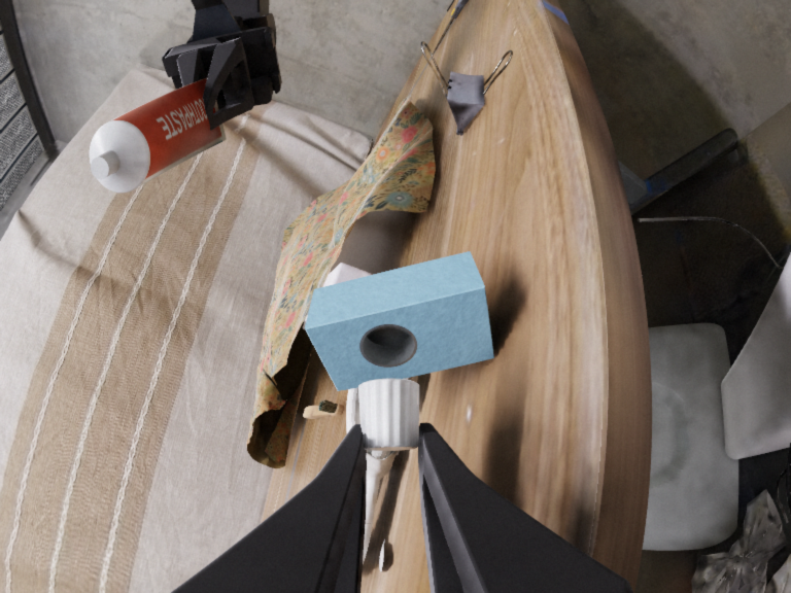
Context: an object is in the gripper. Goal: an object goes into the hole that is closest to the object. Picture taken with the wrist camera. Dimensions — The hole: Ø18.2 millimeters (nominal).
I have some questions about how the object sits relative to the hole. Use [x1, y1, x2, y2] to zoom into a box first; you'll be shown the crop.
[230, 230, 510, 510]
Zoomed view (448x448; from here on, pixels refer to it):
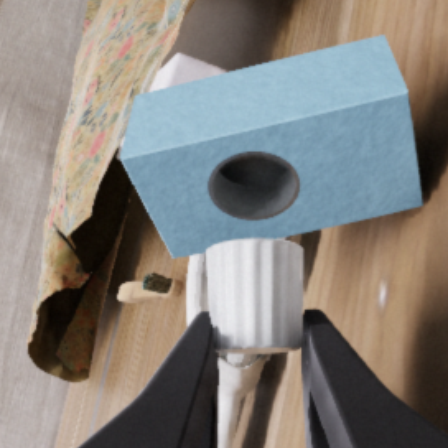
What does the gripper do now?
Tilt the object's tail end 29° toward the viewer, pivoting on its leading end. Move the object 9.7 mm away from the viewer. Then push it straight in.
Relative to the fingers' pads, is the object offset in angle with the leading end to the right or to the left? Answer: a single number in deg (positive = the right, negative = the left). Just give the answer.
0
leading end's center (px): (254, 249)
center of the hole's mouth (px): (254, 187)
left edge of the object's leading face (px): (206, 250)
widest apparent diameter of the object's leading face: 97 px
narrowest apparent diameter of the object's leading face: 23 px
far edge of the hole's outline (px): (254, 217)
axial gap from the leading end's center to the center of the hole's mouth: 27.4 mm
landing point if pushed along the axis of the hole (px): (251, 152)
